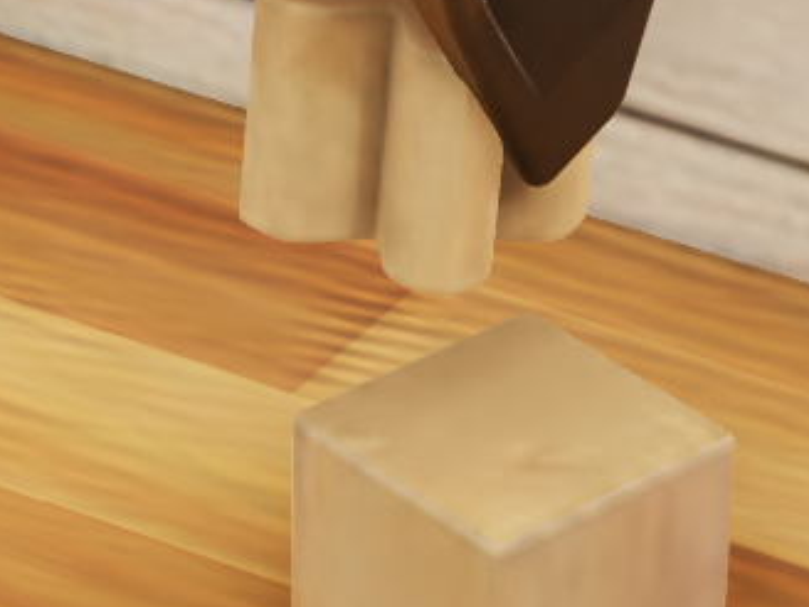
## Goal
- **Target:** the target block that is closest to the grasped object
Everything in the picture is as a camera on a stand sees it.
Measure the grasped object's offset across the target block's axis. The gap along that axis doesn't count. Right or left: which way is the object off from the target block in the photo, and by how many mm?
Left, 10.0 mm
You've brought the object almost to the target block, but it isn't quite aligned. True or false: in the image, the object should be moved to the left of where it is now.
False
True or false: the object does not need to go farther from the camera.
True
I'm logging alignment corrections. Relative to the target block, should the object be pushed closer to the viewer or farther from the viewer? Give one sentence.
It should be pushed closer to the viewer.
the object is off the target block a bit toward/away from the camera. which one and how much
away, 15.7 mm
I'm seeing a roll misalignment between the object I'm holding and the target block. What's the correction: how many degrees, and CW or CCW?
16° CW
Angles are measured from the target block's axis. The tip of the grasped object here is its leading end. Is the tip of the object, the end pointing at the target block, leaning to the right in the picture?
No
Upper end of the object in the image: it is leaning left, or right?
right
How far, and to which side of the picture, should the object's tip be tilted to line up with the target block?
4° to the right
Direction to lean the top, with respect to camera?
Toward the camera.
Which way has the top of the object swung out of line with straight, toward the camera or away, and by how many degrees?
Away from the camera, 5°
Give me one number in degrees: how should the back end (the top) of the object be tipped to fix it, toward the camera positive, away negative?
+5°
